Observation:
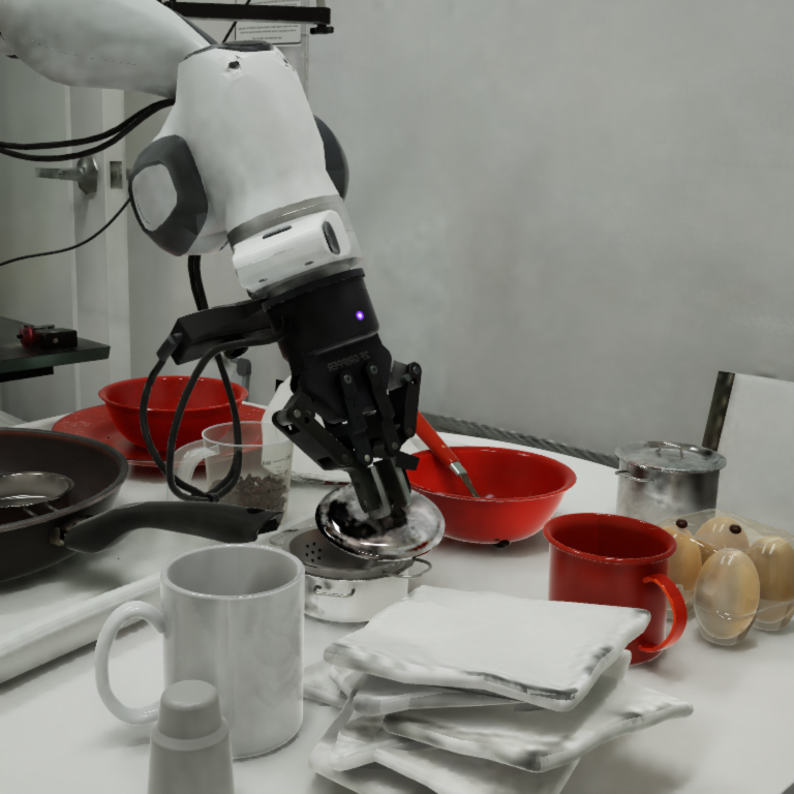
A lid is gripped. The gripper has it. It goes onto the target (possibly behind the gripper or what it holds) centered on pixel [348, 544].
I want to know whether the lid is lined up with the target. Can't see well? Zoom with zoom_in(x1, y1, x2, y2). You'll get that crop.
zoom_in(210, 350, 580, 720)
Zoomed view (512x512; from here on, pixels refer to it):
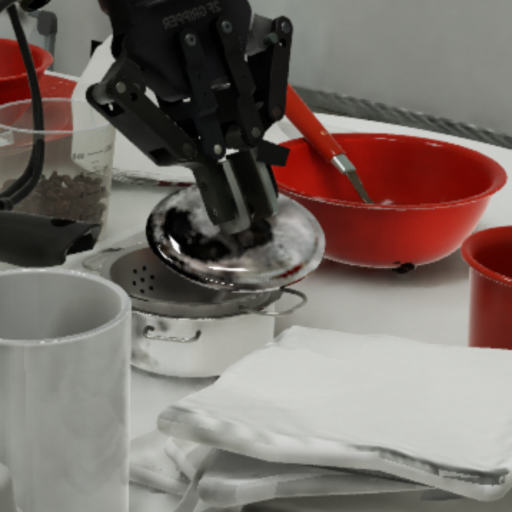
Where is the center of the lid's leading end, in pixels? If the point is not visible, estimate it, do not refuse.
(235, 235)
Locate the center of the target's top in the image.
(192, 269)
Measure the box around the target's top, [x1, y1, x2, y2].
[99, 238, 283, 305]
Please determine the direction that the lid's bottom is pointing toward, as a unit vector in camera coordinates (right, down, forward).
[-0.11, 0.86, 0.49]
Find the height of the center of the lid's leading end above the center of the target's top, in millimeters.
22.1 mm
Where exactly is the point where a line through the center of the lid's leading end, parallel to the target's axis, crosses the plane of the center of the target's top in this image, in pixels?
(234, 274)
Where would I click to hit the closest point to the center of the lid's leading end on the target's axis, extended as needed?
(192, 231)
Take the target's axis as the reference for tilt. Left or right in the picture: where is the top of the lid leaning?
Right
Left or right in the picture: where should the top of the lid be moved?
Left
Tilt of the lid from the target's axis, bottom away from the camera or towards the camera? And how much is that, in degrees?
Away, 17 deg
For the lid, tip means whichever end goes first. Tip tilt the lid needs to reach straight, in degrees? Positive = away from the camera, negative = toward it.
-17°
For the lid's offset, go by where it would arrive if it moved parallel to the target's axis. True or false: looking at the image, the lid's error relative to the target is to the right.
True
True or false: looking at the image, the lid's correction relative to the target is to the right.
False
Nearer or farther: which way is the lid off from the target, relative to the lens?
Nearer
